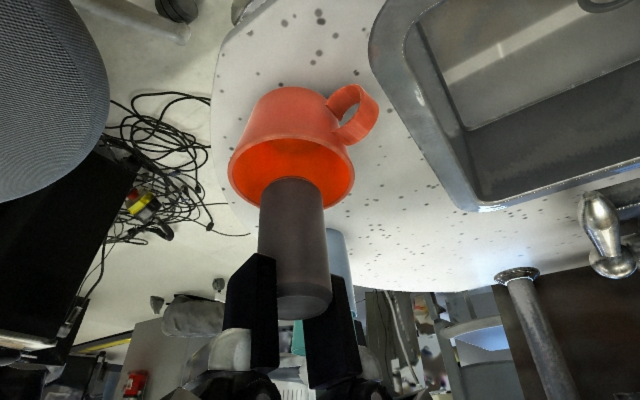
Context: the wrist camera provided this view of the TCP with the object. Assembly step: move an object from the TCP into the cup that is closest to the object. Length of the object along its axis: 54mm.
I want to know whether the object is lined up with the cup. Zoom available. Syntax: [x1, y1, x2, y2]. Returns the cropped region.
[130, 80, 400, 350]
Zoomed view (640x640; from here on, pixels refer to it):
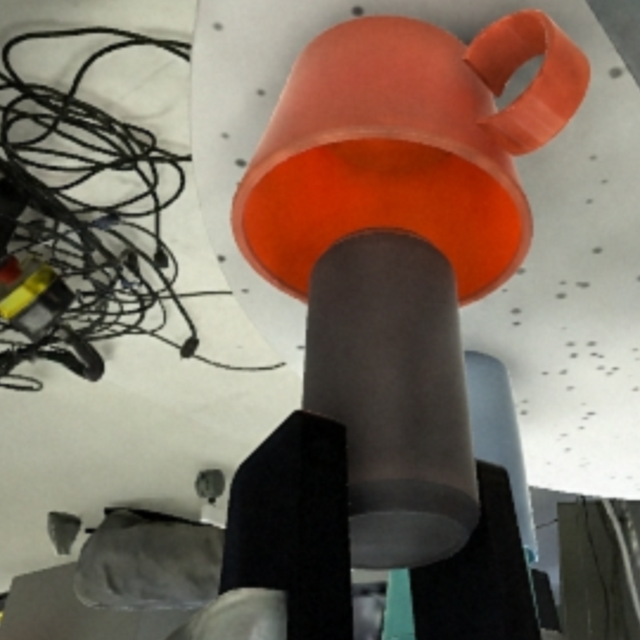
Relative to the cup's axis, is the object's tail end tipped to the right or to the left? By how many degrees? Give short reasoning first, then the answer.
Leading end at x=382, y=269
50 mm back along its center line: x=388, y=518
If it were straight, that would be at x=370, y=528
The difference has a component of 17.6 px to the right
At about 6.53 px/mm, that's 17.6 / 6.53 = 2.7 mm
Its tail end leans asin(2.7 / 50) = 3° that way, so its leading end points to the left
=> right, 3 degrees
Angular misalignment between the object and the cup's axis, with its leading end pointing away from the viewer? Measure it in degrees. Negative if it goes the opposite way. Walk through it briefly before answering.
If it were straight, the object would be seen about 54° from end-on
It's seen about 49° from end-on
Its tail end leans 54 - 49 = 5° toward the viewer, so its leading end points away from the viewer
=> +5
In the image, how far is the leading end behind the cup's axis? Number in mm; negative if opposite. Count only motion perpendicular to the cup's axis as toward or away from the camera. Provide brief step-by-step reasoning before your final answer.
Leading end at x=382, y=269, cup at x=383, y=240
Gap along the axis ≈ 5.1 mm
Pushed straight in, it lands at x=383, y=248
Its miss has a component of 7.4 px away from the viewer
Scale that way ≈ 3.14 px/mm
Offset = 7.4 / 3.14 = 2.4 mm
=> +2.4
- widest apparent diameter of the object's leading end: 129 px
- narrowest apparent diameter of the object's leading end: 84 px
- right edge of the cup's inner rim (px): x=519, y=247
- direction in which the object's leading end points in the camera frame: [-0.08, -0.77, 0.64]
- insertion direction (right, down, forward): [-0.01, -0.82, 0.57]
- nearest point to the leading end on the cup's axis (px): x=382, y=261
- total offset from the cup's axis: 2.4 mm
